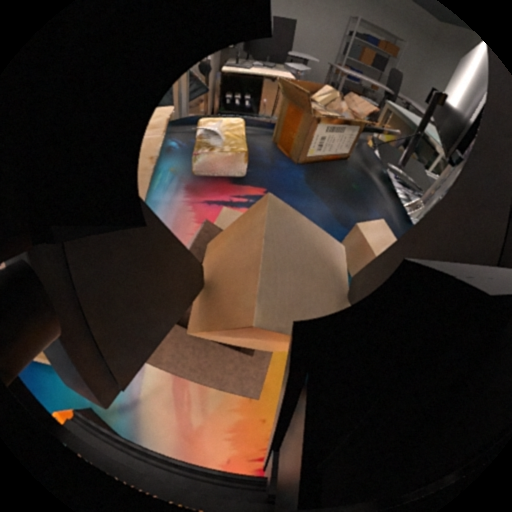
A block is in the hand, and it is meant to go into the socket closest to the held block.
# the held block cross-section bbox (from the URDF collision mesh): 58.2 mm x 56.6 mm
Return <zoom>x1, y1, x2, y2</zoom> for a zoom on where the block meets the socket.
<zoom>100, 200, 330, 430</zoom>
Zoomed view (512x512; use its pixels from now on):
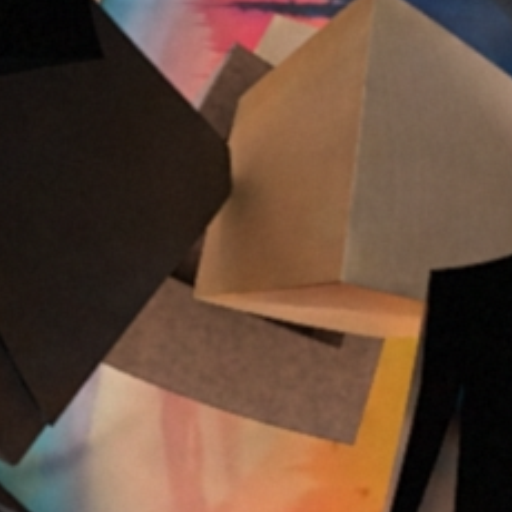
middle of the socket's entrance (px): (289, 229)
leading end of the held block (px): (309, 223)
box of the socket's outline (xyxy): [163, 104, 386, 349]
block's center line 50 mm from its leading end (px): (443, 178)
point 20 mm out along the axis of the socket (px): (323, 218)
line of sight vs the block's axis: 35°
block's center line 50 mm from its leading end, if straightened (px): (431, 182)
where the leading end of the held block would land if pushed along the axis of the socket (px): (290, 229)
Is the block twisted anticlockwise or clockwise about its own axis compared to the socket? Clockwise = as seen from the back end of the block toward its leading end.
anticlockwise
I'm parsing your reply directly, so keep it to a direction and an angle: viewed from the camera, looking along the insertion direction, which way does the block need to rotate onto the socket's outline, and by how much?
clockwise 10°
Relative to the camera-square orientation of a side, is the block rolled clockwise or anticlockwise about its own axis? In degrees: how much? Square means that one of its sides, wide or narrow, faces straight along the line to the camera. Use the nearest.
clockwise, 32°
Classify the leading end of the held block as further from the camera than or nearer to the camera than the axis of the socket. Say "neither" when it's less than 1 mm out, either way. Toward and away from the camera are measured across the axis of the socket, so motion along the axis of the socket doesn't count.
neither
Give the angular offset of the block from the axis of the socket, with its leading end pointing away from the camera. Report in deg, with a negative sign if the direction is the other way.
-4
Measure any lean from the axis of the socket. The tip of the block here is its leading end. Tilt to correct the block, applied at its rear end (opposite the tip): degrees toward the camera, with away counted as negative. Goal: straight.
4°
